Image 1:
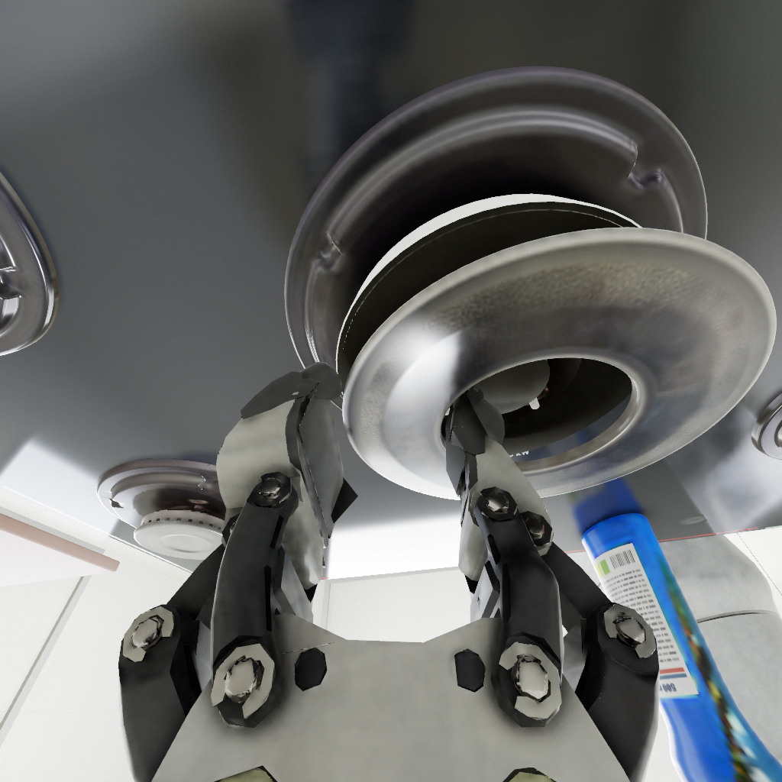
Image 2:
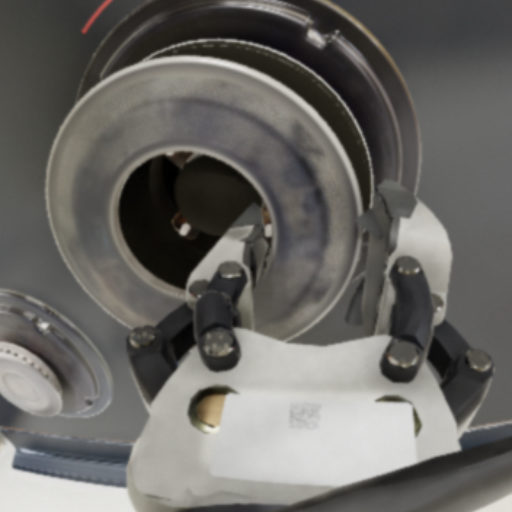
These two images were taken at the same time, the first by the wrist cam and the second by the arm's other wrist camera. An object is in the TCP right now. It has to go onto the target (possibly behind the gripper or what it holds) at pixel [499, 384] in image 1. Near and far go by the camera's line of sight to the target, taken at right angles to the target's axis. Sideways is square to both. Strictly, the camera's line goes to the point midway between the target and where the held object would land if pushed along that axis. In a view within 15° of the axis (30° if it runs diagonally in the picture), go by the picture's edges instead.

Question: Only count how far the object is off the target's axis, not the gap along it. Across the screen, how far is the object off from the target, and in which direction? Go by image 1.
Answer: 6.4 mm to the right
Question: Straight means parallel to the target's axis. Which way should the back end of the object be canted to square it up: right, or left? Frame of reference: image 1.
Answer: It should be canted right.
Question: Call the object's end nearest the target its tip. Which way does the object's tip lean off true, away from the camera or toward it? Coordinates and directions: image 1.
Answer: Toward
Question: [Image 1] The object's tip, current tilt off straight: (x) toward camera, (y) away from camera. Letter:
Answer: x
